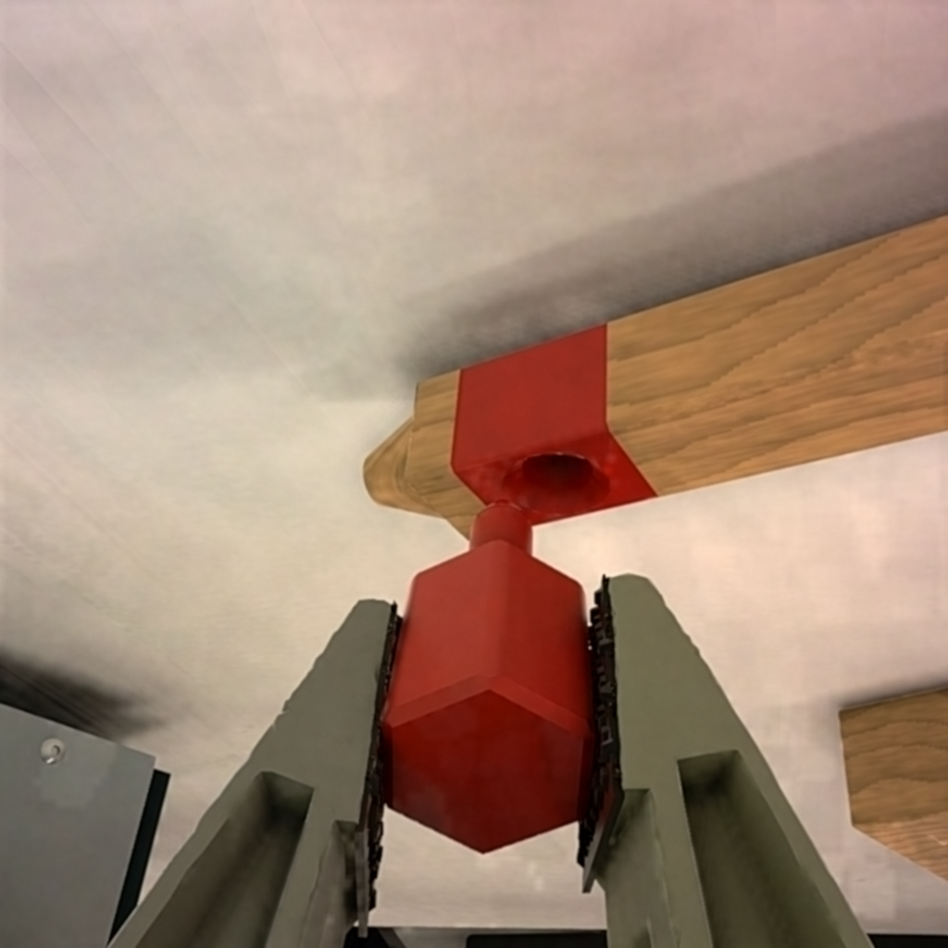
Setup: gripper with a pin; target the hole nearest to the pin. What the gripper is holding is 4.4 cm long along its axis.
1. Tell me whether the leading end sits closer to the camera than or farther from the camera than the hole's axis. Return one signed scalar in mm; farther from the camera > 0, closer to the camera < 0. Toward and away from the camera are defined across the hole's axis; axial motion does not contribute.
1
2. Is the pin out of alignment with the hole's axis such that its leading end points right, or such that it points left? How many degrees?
Left, 1°
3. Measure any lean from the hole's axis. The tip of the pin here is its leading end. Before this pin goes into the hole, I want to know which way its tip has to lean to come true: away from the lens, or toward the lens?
Toward the lens
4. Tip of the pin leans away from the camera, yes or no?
Yes
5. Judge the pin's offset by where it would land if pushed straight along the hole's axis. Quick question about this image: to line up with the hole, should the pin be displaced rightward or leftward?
It should be displaced rightward.
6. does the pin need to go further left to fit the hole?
no
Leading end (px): (503, 510)
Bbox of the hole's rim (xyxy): [508, 457, 605, 510]
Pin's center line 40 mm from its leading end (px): (488, 741)
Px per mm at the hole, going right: 8.5
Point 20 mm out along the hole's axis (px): (551, 639)
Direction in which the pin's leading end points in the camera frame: [0.06, -0.45, 0.89]
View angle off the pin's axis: 29°
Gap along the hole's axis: 4 mm
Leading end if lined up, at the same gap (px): (555, 510)
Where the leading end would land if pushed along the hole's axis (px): (505, 484)
